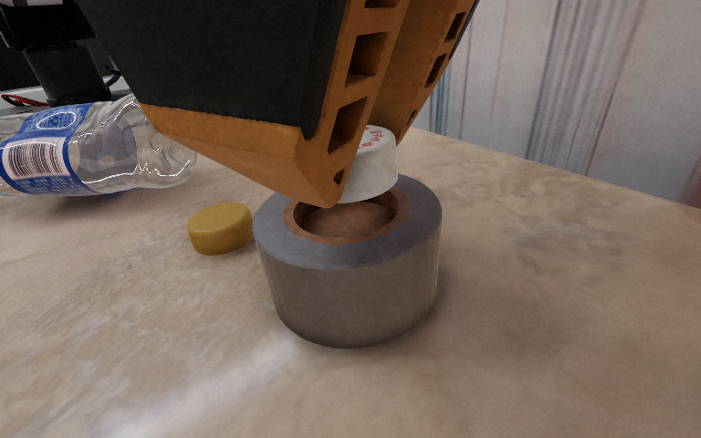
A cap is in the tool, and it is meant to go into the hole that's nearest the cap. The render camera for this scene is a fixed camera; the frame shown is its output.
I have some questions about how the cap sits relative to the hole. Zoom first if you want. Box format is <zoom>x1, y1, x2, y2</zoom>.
<zoom>250, 100, 450, 300</zoom>
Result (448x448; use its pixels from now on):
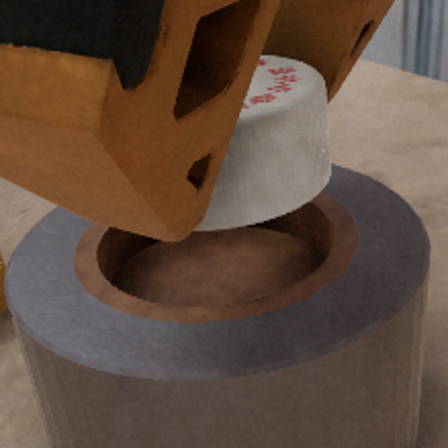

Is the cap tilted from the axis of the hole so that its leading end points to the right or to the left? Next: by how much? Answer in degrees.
1° right

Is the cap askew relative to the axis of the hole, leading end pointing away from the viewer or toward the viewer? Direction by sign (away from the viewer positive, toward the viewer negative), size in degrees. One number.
-1
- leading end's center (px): (218, 178)
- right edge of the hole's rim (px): (332, 225)
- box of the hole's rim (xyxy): [96, 185, 333, 306]
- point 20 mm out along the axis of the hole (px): (199, 104)
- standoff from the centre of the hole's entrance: 9.7 mm
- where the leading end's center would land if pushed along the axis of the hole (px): (224, 239)
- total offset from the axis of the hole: 1.6 mm
